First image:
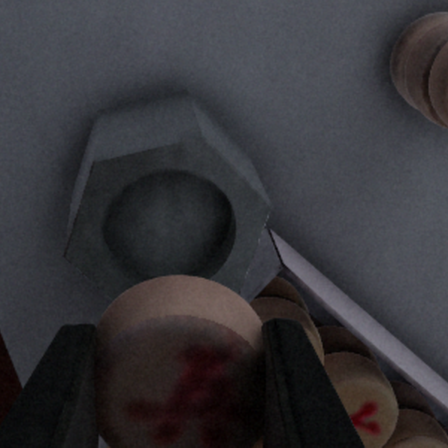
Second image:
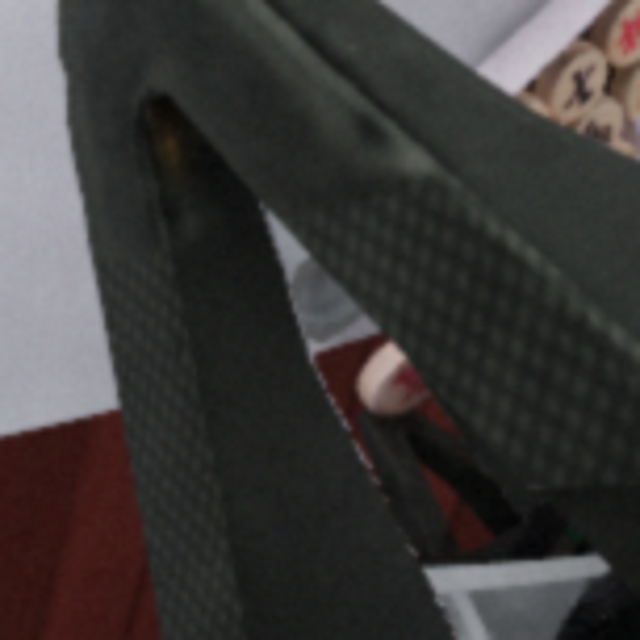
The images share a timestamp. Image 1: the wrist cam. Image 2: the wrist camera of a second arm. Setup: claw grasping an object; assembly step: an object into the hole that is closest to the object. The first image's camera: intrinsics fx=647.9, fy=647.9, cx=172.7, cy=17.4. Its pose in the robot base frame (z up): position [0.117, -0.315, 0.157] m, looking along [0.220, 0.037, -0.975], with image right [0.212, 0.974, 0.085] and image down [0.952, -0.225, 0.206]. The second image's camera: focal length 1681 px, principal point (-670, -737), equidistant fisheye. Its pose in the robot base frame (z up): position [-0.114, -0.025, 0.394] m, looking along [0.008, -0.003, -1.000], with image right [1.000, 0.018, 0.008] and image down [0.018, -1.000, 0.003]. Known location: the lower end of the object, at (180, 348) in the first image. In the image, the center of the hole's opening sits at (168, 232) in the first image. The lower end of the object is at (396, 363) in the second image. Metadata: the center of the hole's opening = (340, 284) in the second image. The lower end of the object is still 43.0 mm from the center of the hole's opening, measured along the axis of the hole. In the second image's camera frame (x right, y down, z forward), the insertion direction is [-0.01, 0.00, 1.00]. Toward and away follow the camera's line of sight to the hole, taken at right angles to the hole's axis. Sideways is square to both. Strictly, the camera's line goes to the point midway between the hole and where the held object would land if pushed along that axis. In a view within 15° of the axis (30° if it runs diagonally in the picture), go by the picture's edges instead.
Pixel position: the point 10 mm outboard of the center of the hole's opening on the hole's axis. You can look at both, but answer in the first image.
(172, 258)

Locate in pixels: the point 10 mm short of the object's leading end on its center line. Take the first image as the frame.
(179, 401)

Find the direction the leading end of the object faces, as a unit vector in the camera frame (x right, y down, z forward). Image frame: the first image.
[0.03, -0.20, 0.98]

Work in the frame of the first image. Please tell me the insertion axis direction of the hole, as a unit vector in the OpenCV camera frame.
[-0.08, -0.21, 0.97]

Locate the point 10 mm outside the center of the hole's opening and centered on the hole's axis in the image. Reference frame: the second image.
(357, 300)

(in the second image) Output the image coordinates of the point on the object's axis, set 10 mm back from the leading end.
(411, 384)

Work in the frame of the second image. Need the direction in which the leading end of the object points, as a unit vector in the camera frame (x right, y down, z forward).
[0.02, -0.11, 0.99]

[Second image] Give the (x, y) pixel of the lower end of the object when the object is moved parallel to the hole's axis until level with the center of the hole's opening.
(323, 289)

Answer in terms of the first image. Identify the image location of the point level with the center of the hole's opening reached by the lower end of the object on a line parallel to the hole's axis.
(161, 206)

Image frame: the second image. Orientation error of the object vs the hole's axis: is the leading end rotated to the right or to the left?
right

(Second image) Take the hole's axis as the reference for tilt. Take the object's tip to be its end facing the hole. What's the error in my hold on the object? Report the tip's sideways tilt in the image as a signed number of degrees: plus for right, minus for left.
5°

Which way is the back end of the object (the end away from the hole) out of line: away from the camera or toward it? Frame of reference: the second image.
Away from the camera

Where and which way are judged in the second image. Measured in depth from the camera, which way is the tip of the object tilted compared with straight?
Toward the camera

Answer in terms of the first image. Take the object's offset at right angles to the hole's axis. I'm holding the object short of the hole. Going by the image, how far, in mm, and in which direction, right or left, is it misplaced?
0.8 mm, left

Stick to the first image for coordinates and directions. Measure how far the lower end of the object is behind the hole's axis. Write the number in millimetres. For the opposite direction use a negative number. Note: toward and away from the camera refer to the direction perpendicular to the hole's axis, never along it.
-6.3

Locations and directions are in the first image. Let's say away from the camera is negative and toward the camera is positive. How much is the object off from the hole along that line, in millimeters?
+6.3 mm
